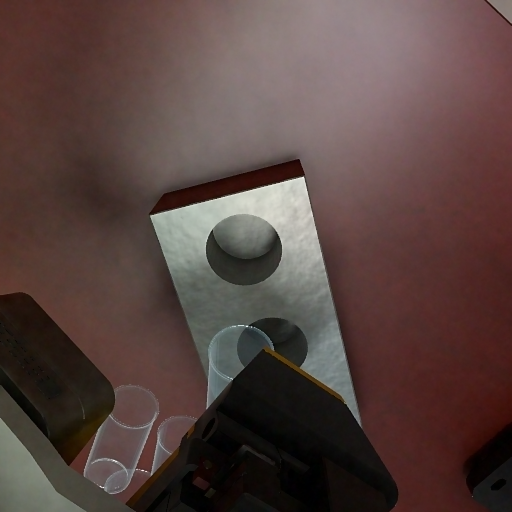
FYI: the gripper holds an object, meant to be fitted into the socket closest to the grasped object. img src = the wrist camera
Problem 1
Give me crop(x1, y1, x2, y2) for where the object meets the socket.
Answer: crop(80, 230, 290, 440)
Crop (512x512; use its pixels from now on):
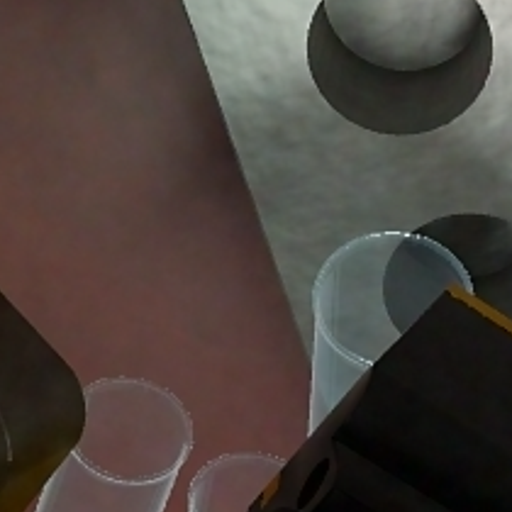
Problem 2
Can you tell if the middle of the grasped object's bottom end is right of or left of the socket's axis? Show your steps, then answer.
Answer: Leading end at [393, 300], socket at [469, 289]
Gap along the axis ≈ 2.9 mm
Pushed straight in, it lands at [393, 292]
Its miss has a component of 75.0 px left
Scale that way ≈ 5.01 px/mm
Offset = 75.0 / 5.01 = 15.0 mm
Final answer: left
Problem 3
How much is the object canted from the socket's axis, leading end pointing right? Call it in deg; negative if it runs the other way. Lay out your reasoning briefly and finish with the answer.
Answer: Leading end at [393, 300]
10 mm back along its center line: [391, 329]
If it were straight, that would be at [391, 329]
The difference has a component of 0.2 px right
At about 5.27 px/mm, that's 0.2 / 5.27 = 0.0 mm
Its rear end leans asin(0.0 / 10) = 0° that way
Final answer: 0
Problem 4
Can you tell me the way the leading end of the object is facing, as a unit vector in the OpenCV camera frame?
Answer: [0.01, -0.37, 0.93]
